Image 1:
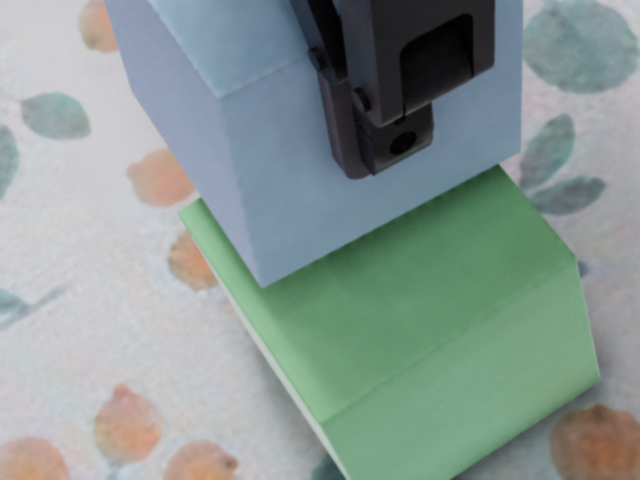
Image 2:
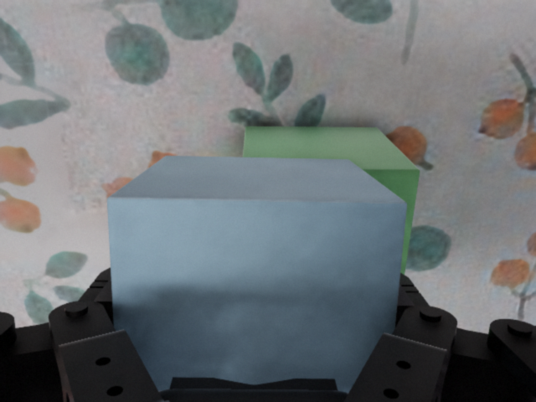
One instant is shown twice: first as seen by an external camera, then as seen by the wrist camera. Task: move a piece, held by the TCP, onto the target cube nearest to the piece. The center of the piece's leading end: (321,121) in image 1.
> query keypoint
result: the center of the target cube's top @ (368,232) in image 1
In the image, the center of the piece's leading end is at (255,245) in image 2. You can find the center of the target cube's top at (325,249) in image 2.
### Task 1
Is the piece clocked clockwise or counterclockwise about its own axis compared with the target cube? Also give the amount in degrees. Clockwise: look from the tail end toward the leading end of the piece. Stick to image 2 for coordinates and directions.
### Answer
clockwise, 1 deg
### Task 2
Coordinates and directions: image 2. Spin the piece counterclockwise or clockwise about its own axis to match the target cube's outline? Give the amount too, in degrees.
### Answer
counterclockwise, 1 deg
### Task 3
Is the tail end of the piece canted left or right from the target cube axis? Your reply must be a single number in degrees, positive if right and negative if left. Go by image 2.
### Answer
1
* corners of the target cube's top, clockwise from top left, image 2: (239,167), (421,169), (399,321), (240,320)
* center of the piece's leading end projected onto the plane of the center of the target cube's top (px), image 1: (328,138)
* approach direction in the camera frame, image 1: [0.22, 0.48, 0.85]
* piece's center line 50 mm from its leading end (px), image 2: (255,302)
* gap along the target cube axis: 0.79 cm
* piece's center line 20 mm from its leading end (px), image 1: (312,68)
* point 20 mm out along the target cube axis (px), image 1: (351,189)
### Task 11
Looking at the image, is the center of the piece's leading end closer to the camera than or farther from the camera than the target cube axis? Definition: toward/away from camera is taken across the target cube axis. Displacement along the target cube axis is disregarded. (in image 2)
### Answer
closer
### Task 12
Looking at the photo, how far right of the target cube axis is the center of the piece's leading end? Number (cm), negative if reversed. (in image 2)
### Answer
-2.75
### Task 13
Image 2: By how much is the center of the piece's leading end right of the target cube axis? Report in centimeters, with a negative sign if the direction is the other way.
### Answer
-2.75
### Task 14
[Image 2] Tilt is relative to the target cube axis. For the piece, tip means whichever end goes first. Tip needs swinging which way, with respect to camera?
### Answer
Toward the camera.
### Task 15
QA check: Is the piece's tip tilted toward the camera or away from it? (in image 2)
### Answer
The tip is tilted 8° away from the camera.
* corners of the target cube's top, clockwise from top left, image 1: (174,210), (414,59), (578,256), (317,426)
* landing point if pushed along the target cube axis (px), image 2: (255,236)
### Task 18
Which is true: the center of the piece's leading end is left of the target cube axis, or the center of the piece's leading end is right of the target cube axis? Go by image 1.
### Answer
left
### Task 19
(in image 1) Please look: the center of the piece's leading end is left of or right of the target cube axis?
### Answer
left
